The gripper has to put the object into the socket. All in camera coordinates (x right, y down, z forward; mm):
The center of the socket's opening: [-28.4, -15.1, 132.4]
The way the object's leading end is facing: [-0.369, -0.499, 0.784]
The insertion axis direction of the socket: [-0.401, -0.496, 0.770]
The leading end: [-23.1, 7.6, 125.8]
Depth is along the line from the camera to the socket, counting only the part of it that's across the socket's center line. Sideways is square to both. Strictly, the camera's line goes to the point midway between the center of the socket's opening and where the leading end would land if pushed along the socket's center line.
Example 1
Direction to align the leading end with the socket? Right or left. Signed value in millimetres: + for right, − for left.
6.7
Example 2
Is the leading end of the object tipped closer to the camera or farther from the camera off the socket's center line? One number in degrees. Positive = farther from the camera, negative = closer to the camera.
1
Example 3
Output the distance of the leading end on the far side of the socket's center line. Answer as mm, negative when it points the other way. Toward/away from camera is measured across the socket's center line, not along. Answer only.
14.2
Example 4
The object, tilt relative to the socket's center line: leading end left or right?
right
